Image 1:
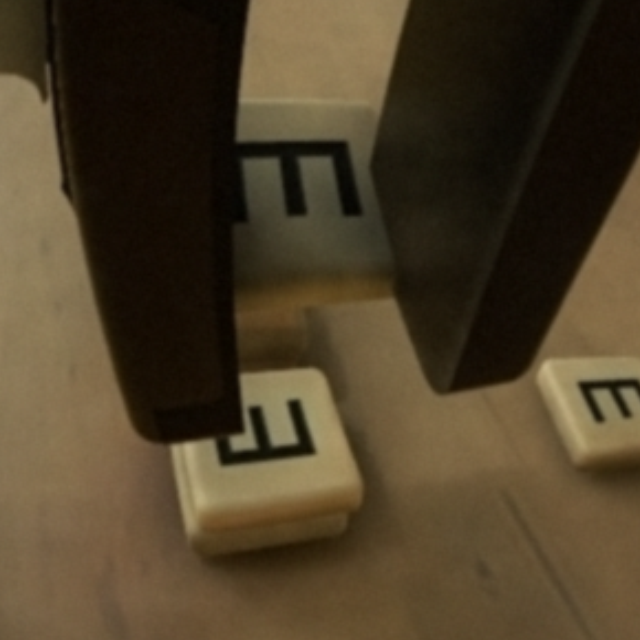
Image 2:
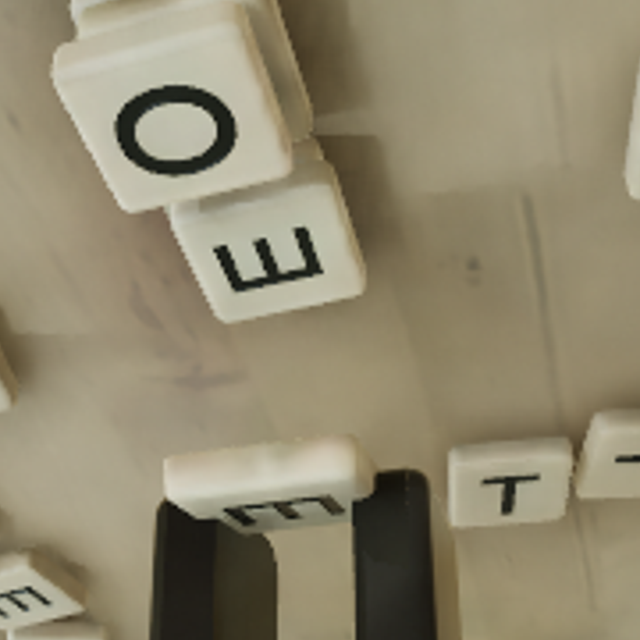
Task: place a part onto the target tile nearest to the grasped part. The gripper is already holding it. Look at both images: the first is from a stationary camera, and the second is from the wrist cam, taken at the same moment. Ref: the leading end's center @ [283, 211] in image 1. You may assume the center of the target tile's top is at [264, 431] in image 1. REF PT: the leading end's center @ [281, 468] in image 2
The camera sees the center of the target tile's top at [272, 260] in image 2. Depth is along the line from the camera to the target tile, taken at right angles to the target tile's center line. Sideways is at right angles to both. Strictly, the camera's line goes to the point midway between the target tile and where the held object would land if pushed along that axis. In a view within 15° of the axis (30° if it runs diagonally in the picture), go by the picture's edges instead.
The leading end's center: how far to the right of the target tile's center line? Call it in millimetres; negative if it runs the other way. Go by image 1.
+0.2
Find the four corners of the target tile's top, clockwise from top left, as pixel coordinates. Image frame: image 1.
[173, 374], [323, 362], [369, 489], [197, 515]
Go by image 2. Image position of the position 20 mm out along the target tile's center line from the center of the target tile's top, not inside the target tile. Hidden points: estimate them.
[276, 397]
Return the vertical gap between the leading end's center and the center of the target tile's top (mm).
29.4 mm
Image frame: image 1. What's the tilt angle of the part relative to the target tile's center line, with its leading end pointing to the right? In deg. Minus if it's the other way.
-0.8
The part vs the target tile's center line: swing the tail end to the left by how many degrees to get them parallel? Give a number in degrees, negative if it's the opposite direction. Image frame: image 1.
+0.8
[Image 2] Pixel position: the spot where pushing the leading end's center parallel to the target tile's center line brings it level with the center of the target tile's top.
[273, 258]
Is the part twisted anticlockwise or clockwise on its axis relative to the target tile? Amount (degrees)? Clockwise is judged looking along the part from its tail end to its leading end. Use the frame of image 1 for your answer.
Anticlockwise, 0.1°
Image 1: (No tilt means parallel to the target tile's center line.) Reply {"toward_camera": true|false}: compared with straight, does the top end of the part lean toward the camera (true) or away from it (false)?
{"toward_camera": true}
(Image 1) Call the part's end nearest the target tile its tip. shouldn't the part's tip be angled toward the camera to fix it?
yes
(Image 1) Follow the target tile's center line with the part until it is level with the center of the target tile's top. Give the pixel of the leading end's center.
[266, 429]
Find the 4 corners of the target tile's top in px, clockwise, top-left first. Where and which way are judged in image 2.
[165, 220], [332, 181], [370, 297], [219, 329]
